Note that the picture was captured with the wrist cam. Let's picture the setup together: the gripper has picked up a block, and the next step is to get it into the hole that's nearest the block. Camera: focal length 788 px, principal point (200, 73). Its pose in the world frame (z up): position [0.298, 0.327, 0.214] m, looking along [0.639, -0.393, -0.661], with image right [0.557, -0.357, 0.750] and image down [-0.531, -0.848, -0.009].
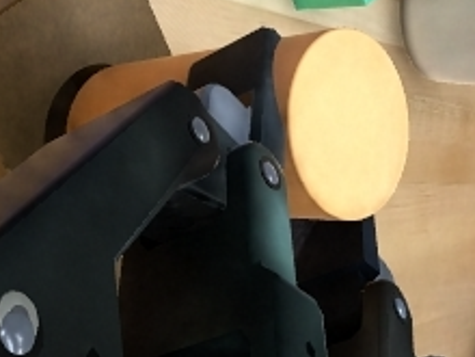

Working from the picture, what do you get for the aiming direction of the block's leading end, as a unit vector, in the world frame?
[0.06, -0.13, -0.99]
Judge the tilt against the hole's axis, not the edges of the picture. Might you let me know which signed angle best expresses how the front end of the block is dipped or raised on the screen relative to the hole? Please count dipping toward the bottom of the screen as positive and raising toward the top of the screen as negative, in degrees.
+4°
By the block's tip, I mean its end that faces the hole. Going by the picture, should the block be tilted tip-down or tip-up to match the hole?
tip-up
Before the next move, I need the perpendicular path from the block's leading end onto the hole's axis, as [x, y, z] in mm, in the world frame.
[-0.5, 0.1, 0.0]
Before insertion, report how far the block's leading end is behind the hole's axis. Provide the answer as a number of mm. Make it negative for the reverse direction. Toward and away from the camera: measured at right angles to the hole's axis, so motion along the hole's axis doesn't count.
0.4
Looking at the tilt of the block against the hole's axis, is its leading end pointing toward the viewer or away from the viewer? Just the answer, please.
Away
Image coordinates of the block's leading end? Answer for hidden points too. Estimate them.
(126, 135)
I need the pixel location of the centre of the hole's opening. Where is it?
(101, 134)
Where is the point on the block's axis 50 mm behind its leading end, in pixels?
(261, 127)
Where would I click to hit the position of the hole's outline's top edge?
(107, 62)
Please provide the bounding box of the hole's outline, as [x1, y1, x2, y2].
[44, 63, 152, 205]
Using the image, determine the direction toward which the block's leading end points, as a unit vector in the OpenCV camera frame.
[-0.66, 0.09, 0.74]
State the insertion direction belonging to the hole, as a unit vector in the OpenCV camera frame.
[-0.75, 0.01, 0.66]
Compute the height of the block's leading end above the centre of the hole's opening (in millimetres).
9.3 mm
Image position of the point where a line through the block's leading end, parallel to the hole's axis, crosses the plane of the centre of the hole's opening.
(103, 133)
